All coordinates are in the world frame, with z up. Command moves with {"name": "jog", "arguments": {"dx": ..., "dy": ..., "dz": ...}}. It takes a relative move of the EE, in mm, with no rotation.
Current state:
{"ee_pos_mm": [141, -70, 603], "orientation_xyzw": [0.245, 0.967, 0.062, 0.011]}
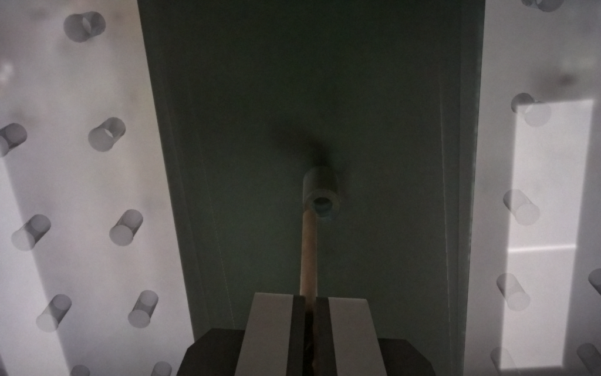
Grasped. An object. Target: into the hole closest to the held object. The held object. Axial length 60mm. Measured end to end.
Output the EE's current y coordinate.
-70
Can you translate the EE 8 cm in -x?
{"name": "jog", "arguments": {"dx": -80, "dy": 0, "dz": 0}}
